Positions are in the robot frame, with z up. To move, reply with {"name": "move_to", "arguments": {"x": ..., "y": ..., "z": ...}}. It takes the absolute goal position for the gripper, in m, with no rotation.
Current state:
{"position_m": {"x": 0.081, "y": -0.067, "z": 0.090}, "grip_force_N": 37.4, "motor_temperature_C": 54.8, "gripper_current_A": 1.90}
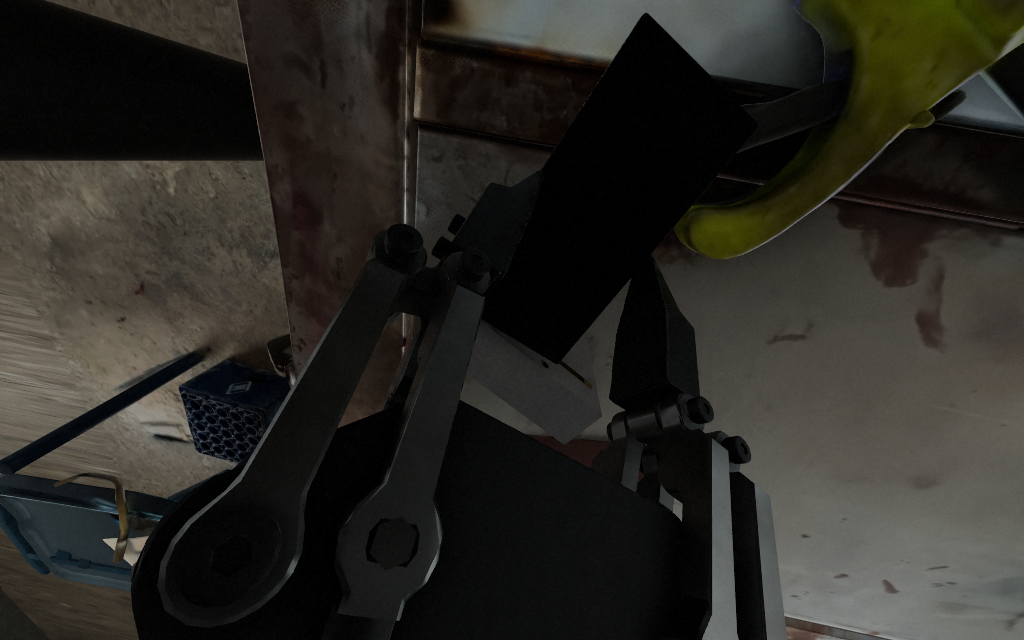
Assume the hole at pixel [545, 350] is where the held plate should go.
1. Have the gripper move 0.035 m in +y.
{"name": "move_to", "arguments": {"x": 0.081, "y": -0.032, "z": 0.090}}
